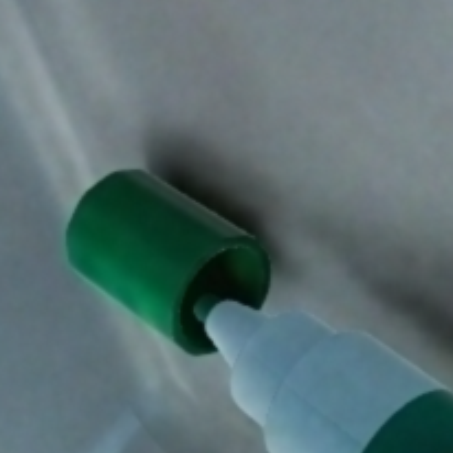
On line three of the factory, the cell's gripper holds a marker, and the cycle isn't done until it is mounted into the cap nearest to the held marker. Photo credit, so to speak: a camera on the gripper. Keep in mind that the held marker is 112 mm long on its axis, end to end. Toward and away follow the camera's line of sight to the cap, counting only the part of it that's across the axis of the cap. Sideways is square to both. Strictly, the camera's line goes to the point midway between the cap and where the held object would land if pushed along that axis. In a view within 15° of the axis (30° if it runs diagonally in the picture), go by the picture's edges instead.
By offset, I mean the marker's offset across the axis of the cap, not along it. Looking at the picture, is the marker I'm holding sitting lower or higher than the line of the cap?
lower
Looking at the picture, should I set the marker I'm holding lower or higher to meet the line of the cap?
higher
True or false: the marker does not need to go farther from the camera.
False
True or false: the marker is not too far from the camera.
True
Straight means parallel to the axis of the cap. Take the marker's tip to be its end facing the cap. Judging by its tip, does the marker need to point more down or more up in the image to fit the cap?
down
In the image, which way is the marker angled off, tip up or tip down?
Tip up
